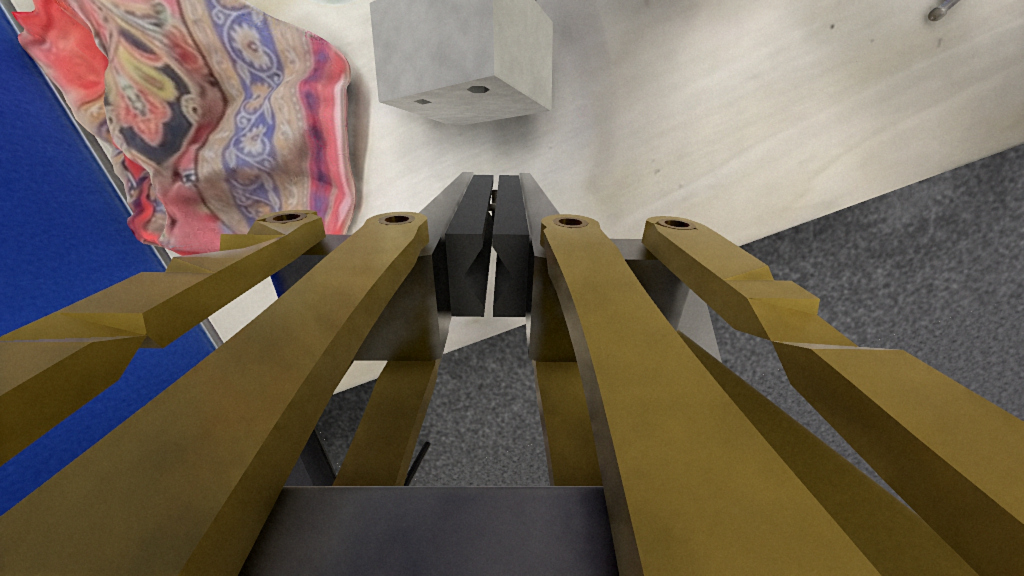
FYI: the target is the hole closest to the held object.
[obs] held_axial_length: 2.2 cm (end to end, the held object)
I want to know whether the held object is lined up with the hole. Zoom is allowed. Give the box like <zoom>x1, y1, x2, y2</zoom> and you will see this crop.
<zoom>370, 20, 560, 210</zoom>
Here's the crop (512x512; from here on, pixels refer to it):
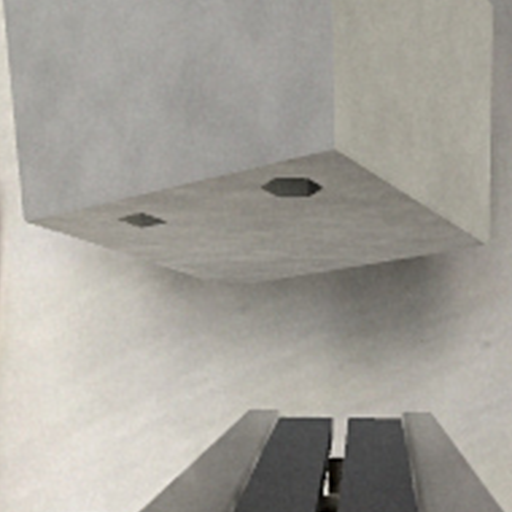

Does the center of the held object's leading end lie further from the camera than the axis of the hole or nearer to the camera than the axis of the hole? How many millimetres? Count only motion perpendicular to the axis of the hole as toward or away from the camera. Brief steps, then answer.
Leading end at (338, 457), hole at (292, 187)
Gap along the axis ≈ 34.7 mm
Pushed straight in, it lands at (332, 193)
Its miss has a component of 5.0 px further from the camera
Scale that way ≈ 2.56 px/mm
Offset = 5.0 / 2.56 = 2.0 mm
Answer: 2.0 mm further

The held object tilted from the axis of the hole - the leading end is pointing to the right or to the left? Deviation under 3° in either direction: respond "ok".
ok

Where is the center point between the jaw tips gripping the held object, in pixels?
(340, 492)

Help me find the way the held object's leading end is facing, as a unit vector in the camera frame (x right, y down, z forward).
[0.00, -0.98, -0.19]

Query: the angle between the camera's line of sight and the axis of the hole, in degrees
73
